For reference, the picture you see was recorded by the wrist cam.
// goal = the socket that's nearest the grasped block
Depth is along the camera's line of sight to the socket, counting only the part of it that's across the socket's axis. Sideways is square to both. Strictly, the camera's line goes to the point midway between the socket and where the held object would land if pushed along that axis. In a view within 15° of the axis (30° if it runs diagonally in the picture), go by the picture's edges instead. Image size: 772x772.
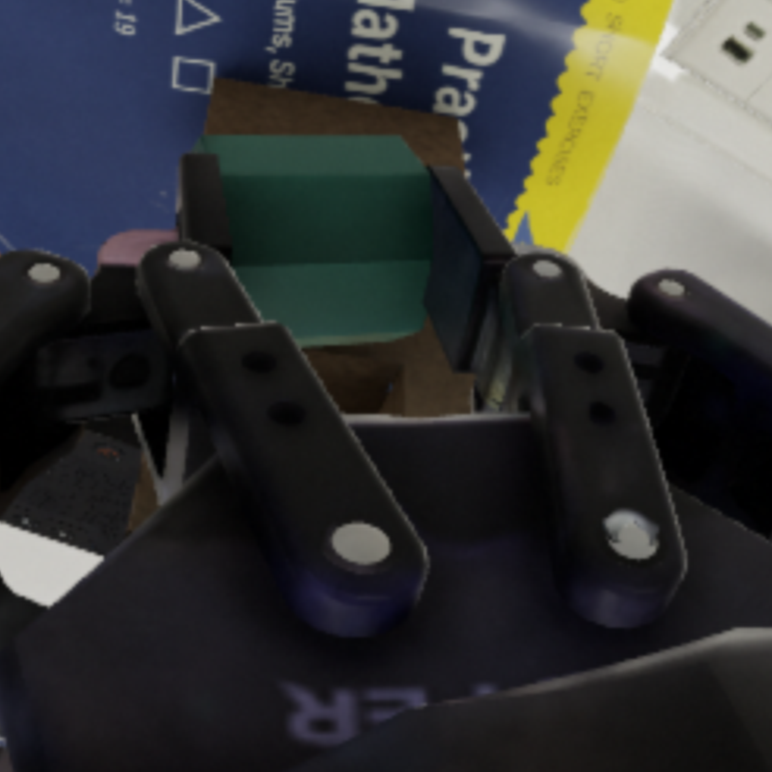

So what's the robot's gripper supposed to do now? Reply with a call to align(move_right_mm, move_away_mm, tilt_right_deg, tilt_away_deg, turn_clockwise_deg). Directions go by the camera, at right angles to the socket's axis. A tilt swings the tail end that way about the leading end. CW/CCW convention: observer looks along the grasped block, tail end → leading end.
align(10.3, -15.2, 6, -15, 15)

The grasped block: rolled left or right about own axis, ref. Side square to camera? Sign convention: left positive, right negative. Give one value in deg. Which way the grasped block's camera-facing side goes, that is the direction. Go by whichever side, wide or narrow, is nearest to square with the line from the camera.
-20.6

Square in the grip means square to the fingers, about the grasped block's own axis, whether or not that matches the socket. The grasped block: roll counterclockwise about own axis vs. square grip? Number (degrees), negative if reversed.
8.4

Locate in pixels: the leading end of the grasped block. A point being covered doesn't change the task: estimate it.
[285, 323]

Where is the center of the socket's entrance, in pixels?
[301, 429]

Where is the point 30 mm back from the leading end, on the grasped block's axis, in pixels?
[309, 191]

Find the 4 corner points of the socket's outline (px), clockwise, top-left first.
[208, 334], [403, 363], [403, 531], [181, 501]

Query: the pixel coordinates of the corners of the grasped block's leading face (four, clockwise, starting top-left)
[179, 298], [364, 292], [393, 345], [194, 356]

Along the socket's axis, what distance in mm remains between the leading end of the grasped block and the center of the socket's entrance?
11.6 mm

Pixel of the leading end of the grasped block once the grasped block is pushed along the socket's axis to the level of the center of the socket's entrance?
[274, 355]
